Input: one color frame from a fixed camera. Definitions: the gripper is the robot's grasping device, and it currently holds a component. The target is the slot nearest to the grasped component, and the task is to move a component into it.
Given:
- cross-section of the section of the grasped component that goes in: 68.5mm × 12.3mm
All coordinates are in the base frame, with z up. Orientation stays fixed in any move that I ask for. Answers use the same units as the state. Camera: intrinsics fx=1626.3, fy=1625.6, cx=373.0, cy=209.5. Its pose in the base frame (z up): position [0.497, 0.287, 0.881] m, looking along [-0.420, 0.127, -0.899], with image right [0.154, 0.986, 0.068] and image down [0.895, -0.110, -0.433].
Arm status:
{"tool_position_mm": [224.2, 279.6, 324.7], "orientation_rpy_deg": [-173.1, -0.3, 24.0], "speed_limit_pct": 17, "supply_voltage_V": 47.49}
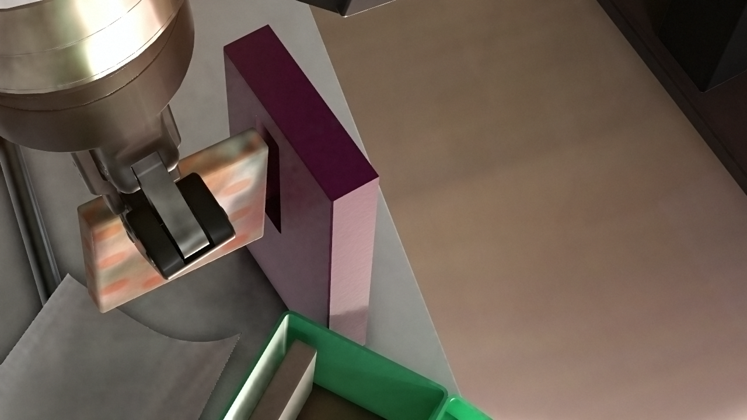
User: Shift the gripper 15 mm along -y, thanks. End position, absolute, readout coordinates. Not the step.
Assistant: [224.2, 264.6, 324.7]
